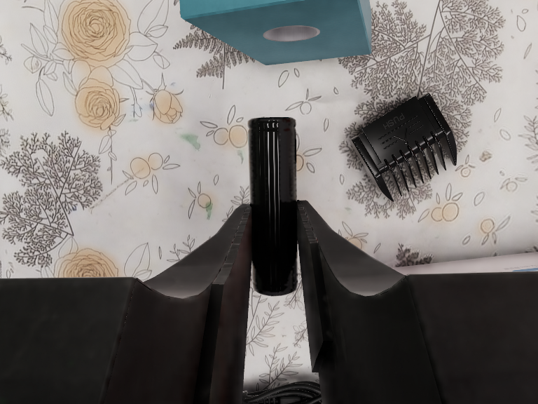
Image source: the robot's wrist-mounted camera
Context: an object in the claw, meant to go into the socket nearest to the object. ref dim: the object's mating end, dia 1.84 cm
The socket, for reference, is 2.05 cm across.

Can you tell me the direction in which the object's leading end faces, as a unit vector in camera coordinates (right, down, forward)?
[-0.02, -0.99, -0.16]

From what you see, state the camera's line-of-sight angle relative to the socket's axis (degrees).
75 degrees

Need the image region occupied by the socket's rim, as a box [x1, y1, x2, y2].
[265, 26, 317, 41]

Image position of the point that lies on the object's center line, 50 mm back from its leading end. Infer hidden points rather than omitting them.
(274,247)

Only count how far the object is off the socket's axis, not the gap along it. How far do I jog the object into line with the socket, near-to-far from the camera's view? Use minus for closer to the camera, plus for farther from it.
+15.4 mm

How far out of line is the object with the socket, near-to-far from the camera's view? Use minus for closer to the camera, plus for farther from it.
-15.4 mm

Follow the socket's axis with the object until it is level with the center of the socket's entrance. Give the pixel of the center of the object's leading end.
(267,23)

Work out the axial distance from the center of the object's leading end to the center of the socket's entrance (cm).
3.34 cm

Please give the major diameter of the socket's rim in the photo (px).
51 px

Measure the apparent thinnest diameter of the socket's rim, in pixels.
14 px

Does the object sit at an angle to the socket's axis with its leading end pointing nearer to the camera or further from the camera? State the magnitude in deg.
0 degrees

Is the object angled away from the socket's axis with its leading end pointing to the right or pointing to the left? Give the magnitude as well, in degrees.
right, 1 degree

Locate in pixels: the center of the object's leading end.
(271,118)

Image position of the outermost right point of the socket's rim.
(317,32)

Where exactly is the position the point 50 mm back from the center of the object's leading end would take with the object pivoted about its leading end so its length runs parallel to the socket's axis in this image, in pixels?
(277,247)

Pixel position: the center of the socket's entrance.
(291,34)
